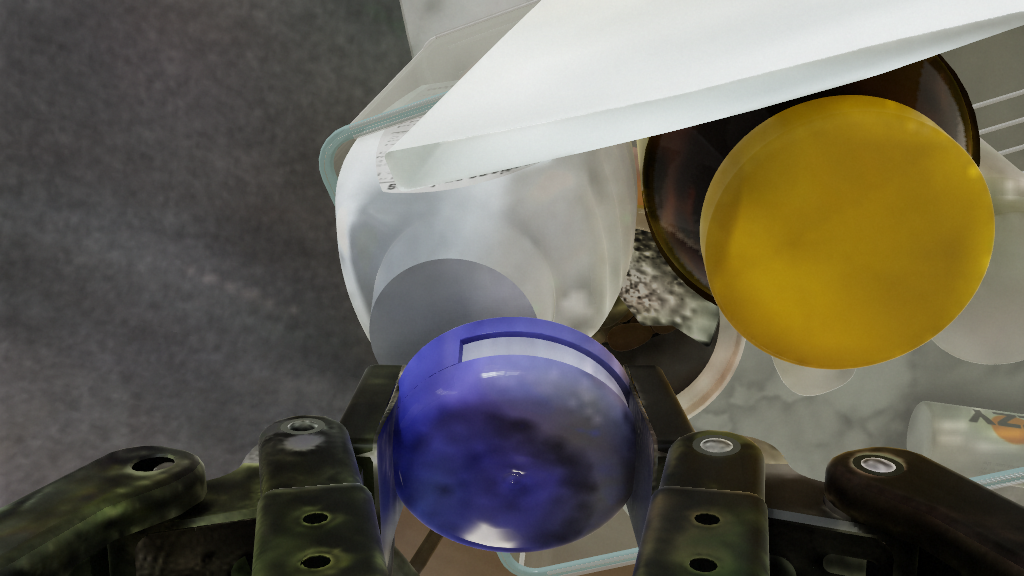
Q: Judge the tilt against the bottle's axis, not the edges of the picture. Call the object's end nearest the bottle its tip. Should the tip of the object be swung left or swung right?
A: It should be swung right.

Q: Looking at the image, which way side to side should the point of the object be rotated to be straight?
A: Right

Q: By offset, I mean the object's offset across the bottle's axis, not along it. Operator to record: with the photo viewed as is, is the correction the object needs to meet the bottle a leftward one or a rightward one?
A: Leftward

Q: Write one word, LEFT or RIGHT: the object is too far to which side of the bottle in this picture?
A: RIGHT

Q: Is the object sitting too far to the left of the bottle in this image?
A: No

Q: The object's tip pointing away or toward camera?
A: toward

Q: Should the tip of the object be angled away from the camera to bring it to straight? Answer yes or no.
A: yes

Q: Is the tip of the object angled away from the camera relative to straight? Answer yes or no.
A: no

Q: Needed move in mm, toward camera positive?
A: 4.4 mm
